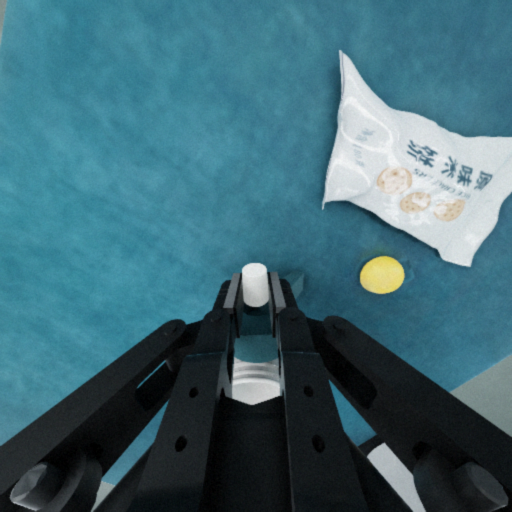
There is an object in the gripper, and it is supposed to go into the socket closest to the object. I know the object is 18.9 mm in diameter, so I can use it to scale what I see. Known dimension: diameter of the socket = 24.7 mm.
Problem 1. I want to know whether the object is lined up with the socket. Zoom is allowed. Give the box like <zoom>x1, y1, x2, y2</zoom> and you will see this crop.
<zoom>200, 220, 330, 350</zoom>
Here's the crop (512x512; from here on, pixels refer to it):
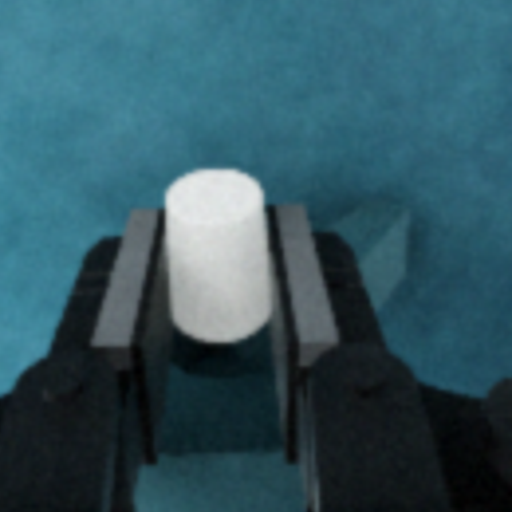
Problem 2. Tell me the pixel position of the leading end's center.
(221, 303)
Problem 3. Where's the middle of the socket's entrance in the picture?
(223, 338)
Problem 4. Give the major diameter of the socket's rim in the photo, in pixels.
119
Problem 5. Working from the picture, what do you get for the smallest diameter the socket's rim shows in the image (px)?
72
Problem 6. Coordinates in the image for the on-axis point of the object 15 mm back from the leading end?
(217, 239)
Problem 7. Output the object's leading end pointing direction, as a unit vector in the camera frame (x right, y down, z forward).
[0.05, 0.86, 0.51]
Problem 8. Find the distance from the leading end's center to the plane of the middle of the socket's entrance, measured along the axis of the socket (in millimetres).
15
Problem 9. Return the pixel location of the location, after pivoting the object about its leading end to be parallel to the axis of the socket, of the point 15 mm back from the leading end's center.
(217, 228)
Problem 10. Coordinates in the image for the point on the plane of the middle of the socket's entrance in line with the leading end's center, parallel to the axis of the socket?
(225, 372)
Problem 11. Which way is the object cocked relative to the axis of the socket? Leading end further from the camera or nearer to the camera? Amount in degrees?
13° further
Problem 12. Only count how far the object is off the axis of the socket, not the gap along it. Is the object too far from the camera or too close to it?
Too close to the camera, by 11 mm.
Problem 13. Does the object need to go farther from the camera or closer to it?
Farther from the camera, by 11 mm.
